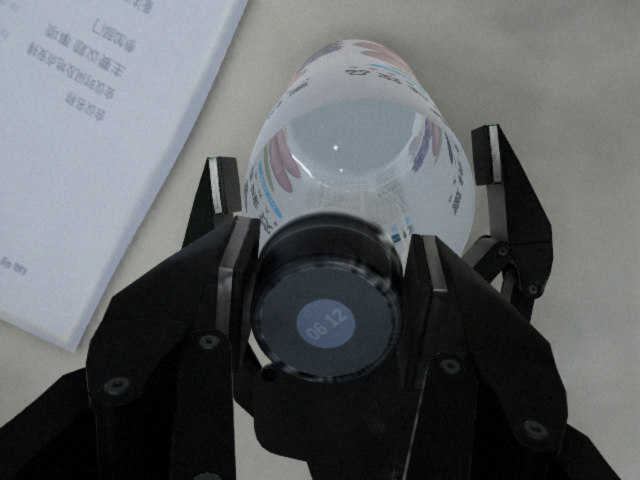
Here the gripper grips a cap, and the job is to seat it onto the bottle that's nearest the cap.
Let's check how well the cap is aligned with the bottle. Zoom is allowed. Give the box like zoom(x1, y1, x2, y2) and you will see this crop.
zoom(210, 110, 490, 390)
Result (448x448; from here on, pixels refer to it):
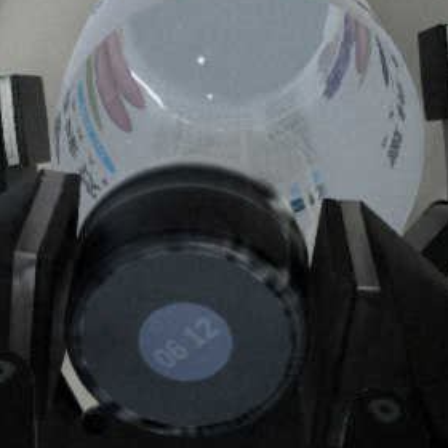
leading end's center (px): [191, 260]
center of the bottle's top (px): [239, 252]
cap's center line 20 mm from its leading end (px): [186, 342]
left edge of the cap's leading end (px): [76, 257]
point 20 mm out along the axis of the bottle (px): [241, 317]
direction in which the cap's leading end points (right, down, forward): [0.05, -0.46, 0.89]
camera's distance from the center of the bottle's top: 15.6 cm
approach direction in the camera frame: [0.04, -0.37, 0.93]
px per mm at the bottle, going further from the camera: 6.5
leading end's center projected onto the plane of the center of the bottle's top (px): [192, 247]
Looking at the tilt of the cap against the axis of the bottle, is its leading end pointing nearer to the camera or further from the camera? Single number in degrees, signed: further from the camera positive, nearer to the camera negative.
-6
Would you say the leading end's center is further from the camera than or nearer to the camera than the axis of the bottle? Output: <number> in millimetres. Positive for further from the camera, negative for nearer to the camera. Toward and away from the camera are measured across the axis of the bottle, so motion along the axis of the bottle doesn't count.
-0.7
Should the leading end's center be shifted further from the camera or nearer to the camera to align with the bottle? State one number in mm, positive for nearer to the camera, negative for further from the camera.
-0.7
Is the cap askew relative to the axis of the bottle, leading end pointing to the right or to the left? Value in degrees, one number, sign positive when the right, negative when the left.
1
